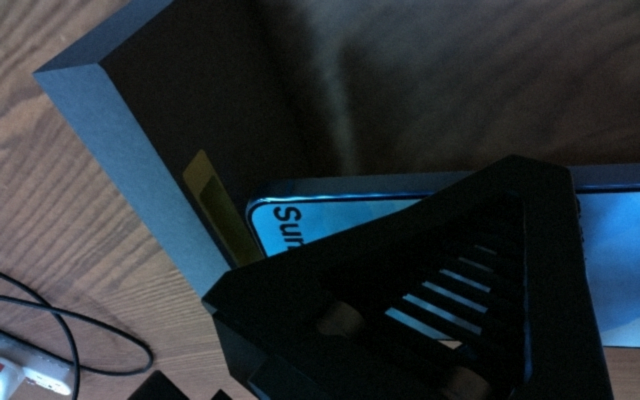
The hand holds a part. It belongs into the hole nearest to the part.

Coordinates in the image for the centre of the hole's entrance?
(254, 268)
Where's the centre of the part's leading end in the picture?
(274, 269)
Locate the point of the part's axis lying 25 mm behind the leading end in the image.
(347, 269)
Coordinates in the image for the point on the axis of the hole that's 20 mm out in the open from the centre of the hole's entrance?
(307, 272)
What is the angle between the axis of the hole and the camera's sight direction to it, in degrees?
59.0 deg
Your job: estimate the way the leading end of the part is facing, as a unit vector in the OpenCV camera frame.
[-0.97, 0.03, 0.24]
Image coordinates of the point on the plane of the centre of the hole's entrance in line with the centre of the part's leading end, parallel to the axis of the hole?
(254, 268)
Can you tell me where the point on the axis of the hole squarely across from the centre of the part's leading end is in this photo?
(274, 269)
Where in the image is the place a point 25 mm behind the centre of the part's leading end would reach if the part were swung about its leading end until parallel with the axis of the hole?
(344, 274)
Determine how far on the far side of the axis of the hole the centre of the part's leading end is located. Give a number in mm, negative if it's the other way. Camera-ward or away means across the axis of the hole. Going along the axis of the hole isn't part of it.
0.1
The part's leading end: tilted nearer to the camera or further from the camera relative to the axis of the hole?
nearer
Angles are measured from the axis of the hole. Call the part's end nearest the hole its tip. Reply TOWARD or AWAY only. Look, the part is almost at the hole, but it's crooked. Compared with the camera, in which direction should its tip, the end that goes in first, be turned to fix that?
AWAY
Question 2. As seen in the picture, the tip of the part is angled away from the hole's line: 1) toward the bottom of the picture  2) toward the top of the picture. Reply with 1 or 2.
1
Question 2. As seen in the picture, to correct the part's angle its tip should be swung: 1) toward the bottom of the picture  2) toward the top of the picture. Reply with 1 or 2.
2
